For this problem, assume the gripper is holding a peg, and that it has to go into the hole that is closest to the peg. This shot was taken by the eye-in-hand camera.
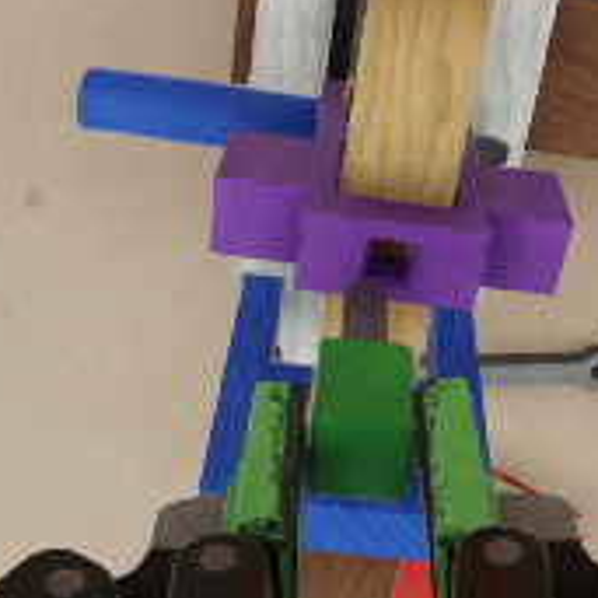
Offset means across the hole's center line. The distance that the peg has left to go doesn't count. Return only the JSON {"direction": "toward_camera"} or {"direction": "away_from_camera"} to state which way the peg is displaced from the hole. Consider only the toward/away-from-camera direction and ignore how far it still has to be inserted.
{"direction": "away_from_camera"}

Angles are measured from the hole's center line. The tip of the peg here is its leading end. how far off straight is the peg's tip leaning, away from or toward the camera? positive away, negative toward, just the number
+5°

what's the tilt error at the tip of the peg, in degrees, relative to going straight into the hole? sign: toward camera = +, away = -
-5°

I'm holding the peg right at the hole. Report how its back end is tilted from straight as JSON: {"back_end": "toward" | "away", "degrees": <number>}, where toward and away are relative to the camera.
{"back_end": "toward", "degrees": 5}

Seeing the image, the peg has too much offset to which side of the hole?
The left

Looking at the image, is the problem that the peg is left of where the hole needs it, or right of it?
It's left of it.

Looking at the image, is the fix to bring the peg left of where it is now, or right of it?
The fix is to bring it right.
